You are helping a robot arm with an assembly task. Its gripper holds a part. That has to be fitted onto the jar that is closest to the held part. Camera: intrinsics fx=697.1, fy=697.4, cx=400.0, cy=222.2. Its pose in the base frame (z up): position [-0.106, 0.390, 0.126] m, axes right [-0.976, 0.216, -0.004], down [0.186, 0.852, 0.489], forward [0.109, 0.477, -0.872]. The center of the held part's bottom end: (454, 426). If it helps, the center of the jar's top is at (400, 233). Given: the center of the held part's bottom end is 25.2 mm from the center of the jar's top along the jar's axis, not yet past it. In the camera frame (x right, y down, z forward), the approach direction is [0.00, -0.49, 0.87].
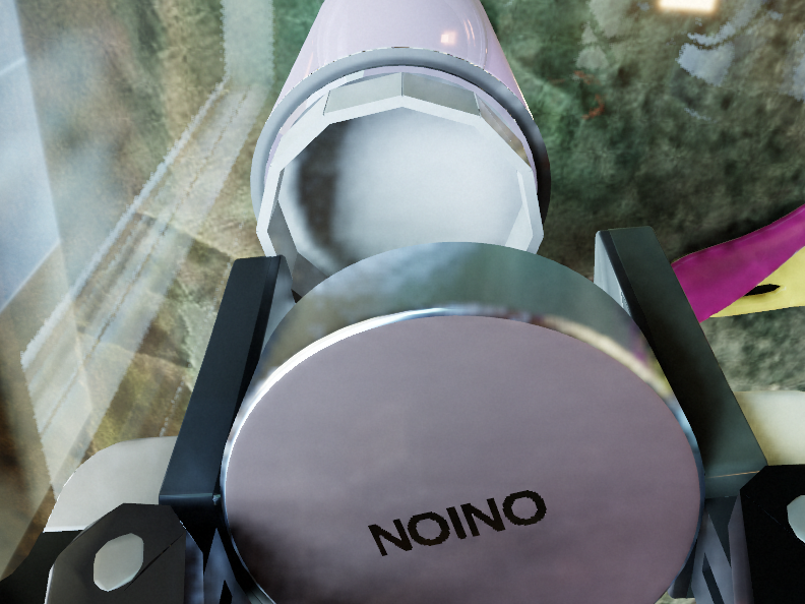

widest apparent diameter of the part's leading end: 413 px
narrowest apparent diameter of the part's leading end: 331 px
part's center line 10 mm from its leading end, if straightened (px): (461, 505)
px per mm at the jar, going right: 7.6

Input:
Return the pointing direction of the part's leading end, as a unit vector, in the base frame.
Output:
[-0.02, 0.11, -0.99]

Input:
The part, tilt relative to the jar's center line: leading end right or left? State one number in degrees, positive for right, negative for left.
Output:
2.2

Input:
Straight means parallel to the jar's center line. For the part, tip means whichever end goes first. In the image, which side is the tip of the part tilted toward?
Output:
Right
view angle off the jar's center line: 30.2°

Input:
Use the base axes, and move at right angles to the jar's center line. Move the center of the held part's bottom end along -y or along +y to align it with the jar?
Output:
-y
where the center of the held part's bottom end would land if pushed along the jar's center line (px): (443, 290)

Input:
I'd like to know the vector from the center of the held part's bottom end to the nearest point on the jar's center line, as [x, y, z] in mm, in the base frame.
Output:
[3.8, -10.0, 0.0]

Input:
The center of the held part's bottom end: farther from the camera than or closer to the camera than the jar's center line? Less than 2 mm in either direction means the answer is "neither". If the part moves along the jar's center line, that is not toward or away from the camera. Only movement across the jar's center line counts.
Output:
farther

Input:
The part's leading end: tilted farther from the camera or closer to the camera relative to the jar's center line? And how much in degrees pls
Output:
6.0° farther

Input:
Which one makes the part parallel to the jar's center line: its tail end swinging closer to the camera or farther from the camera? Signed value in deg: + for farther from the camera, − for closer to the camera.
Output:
6.0
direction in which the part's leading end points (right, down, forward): [0.05, -0.40, 0.92]

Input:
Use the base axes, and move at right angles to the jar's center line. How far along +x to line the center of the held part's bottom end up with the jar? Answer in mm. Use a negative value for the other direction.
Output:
3.8

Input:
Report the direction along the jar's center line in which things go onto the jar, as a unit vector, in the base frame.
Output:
[0.00, 0.00, -1.00]
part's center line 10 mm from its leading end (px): (457, 497)
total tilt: 6.4°
